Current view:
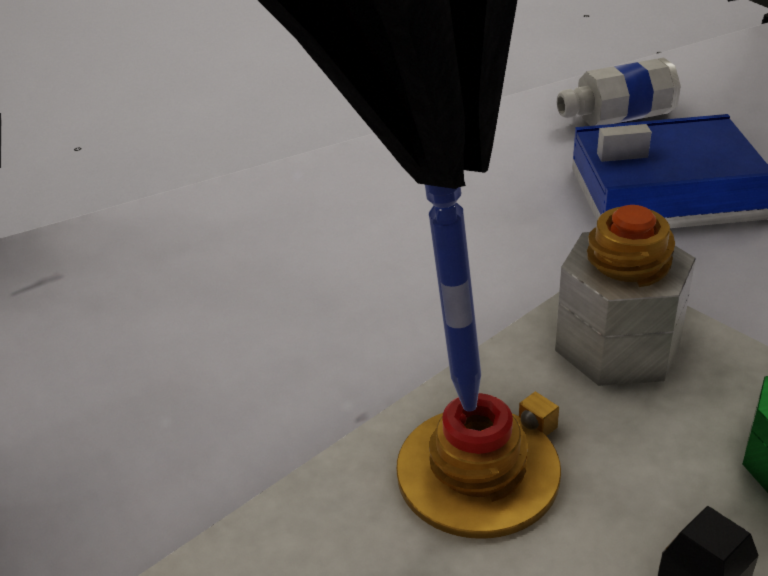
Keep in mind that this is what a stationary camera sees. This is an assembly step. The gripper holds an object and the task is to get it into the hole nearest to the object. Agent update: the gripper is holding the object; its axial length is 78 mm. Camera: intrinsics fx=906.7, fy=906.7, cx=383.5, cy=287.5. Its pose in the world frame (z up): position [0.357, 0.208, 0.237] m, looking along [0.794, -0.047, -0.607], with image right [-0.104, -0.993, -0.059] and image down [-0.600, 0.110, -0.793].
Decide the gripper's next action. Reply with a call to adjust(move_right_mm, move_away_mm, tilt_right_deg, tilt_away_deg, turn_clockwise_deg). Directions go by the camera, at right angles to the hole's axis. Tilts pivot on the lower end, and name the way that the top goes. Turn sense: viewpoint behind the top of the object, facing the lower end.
adjust(1.9, -0.8, 5, -3, 0)
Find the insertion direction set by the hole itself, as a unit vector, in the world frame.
[0.00, 0.00, -1.00]
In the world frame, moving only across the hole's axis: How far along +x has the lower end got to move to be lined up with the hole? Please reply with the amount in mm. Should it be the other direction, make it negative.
-1.1
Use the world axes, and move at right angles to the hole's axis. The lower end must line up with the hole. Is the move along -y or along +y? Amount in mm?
-y, 1.7 mm
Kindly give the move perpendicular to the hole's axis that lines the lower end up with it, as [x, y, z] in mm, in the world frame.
[-1.1, -1.7, 0.0]
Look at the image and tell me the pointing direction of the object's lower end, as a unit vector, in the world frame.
[-0.07, -0.08, -0.99]
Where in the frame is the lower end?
(469, 407)
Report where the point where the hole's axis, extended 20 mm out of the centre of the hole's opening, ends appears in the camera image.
(477, 356)
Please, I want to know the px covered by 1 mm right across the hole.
3.9
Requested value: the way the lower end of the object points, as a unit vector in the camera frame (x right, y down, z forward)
[0.14, 0.82, 0.55]
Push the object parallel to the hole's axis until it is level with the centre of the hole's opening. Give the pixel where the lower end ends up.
(469, 412)
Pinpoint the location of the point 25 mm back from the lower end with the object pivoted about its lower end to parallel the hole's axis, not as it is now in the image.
(469, 333)
